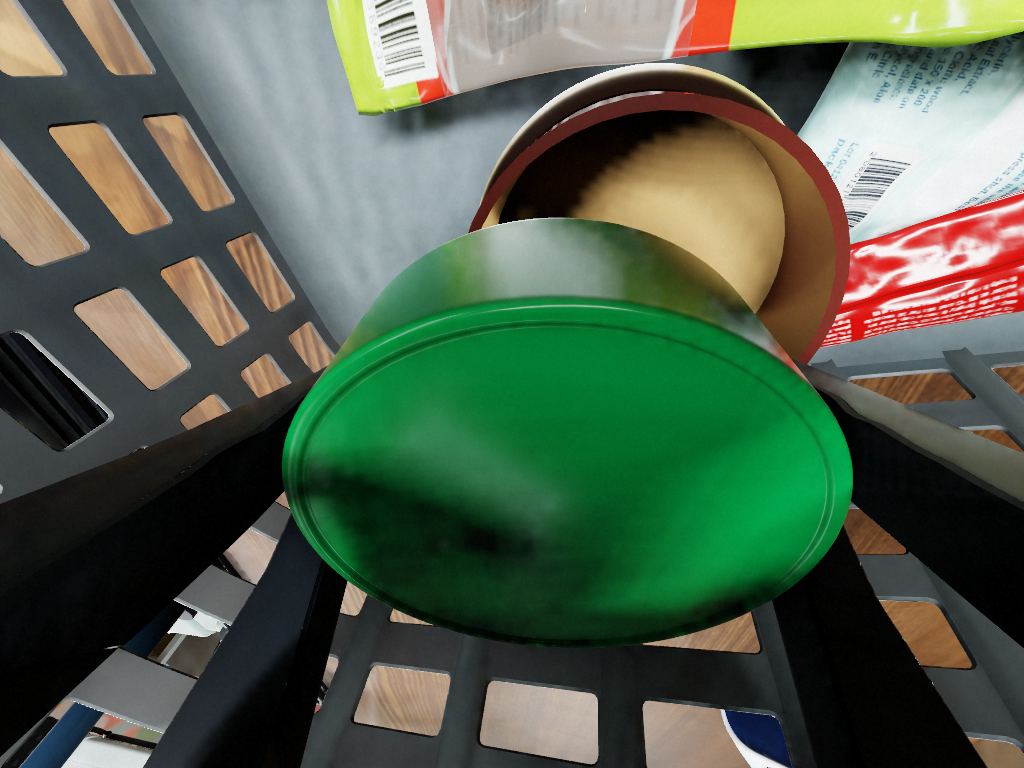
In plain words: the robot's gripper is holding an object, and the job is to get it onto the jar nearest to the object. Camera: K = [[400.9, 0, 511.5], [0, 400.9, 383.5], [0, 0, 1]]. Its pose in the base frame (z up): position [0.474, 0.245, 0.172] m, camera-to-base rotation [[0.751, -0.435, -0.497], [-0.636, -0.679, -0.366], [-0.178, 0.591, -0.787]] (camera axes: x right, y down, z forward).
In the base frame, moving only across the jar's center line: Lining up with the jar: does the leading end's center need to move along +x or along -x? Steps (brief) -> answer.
Move right ≈ 12.6 mm, along [0.81, -0.58, 0.00]
Move to the far side ≈ -13.9 mm, along [-0.58, -0.81, 0.00]
x: 12.6 × 0.81 + -13.9 × -0.58 = 18.3 mm
So: +x

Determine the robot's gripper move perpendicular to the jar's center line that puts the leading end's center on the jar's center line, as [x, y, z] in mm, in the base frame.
[18.3, 4.0, 0.0]

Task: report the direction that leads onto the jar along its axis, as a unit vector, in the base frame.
[0.00, 0.00, -1.00]

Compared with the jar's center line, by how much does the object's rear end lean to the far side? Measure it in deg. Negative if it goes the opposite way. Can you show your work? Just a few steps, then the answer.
If it were straight, the object would be seen about 43° from end-on
It's seen about 43° from end-on
Its rear end leans 43 - 43 = 0°
So: 0

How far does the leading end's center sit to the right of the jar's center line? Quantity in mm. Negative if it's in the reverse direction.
-12.6

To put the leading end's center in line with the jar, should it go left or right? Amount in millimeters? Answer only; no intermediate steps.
12.6 mm right

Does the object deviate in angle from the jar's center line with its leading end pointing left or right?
Left

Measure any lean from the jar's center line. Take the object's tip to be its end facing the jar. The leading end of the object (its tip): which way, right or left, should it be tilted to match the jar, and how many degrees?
Right, 6°

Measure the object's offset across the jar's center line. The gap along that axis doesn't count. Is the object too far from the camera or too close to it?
Too far from the camera, by 13.9 mm.

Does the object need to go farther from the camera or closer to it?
Closer to the camera, by 13.9 mm.
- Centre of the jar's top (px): [632, 315]
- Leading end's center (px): [549, 426]
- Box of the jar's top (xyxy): [459, 91, 848, 445]
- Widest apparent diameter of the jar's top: 399 px
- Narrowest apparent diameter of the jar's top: 342 px
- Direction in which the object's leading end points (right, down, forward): [0.07, -0.60, 0.79]
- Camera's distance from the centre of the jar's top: 6.9 cm
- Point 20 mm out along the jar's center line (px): [641, 388]
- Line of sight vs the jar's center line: 27°
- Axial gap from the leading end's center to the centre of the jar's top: 12.8 mm
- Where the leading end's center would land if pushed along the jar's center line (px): [556, 380]
